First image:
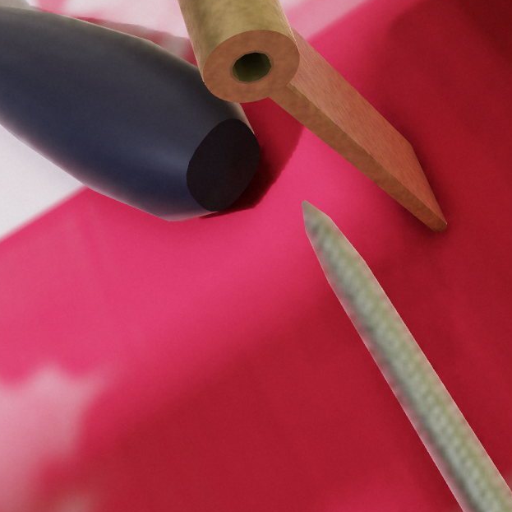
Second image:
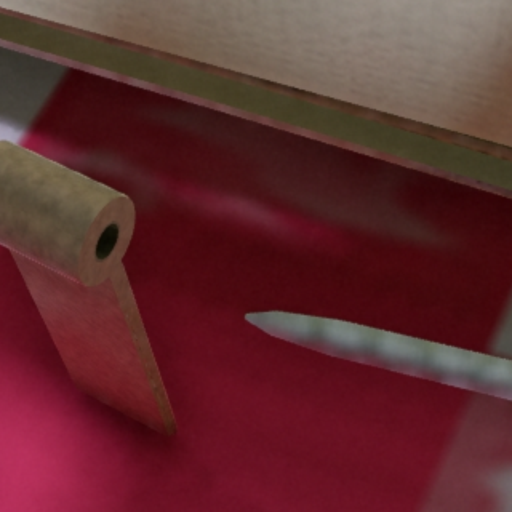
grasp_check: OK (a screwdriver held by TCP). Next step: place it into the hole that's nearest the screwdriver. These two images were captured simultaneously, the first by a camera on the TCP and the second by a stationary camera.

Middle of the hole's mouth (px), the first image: [252, 67]
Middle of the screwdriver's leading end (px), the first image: [304, 202]
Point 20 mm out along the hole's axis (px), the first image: [294, 186]
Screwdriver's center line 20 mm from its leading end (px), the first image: [378, 323]
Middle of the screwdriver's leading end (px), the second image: [245, 316]
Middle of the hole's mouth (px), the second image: [107, 241]
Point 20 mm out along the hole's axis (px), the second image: [235, 303]
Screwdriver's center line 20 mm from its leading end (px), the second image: [397, 352]
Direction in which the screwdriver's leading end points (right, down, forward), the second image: [-0.88, -0.28, 0.39]
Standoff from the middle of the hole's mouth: 21.5 mm
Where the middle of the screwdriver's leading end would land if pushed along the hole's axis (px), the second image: [108, 249]
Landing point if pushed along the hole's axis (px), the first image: [258, 74]
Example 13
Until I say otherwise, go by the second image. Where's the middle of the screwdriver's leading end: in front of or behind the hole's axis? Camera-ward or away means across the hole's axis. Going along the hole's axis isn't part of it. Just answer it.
Behind
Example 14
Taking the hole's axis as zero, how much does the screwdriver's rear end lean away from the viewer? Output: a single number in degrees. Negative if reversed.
1
